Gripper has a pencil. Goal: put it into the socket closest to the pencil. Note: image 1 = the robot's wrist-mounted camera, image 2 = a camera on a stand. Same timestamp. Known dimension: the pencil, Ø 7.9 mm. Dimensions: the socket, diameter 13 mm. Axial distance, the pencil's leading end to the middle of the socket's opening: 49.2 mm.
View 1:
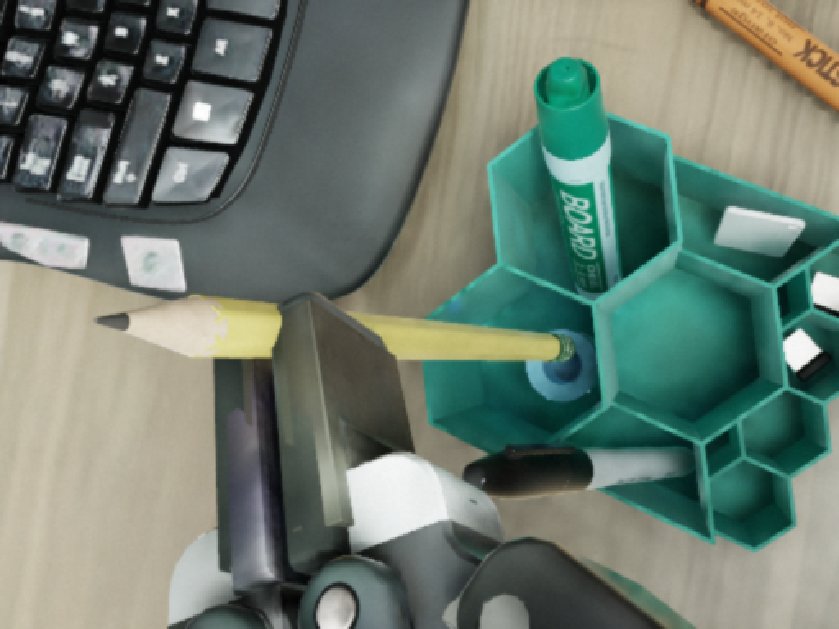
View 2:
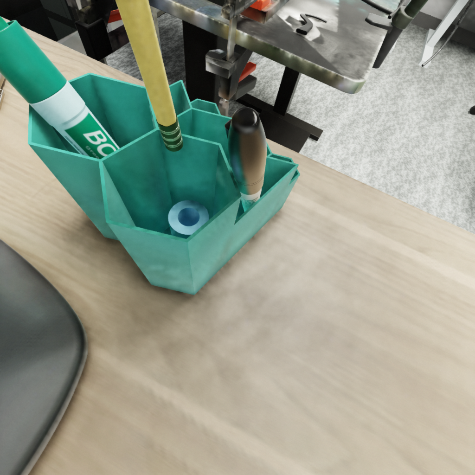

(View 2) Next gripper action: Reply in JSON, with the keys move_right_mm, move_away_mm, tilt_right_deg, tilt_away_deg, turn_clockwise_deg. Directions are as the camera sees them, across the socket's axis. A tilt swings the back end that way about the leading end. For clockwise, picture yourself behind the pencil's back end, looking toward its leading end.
{"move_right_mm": 3.0, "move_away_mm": -7.4, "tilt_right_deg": 6, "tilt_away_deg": 8, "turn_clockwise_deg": 0}
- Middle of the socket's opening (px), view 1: [562, 365]
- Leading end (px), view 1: [562, 348]
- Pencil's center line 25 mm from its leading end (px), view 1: [535, 346]
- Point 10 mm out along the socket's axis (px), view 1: [558, 366]
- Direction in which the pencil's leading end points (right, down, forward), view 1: [0.41, 0.05, 0.91]
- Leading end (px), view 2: [174, 144]
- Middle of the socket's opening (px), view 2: [188, 216]
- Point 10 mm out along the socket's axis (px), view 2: [187, 207]
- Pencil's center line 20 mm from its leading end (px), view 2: [163, 106]
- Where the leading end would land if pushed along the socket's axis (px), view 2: [182, 206]
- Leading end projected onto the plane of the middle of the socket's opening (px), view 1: [577, 347]
